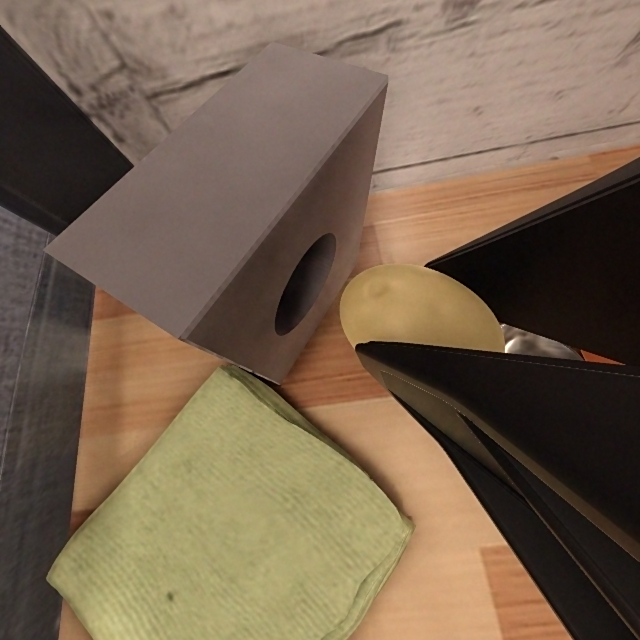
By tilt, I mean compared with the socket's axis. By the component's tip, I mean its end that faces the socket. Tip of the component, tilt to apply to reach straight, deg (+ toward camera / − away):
-10°
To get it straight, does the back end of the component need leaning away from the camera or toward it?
Toward the camera
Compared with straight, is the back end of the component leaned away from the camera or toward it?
Away from the camera
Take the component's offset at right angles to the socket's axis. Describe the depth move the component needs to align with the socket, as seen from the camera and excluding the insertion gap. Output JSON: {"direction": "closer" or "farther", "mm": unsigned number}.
{"direction": "farther", "mm": 4}
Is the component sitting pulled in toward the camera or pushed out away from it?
Pulled in toward the camera, 4 mm.
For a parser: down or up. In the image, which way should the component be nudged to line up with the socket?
down
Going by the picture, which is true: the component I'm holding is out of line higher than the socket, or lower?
higher
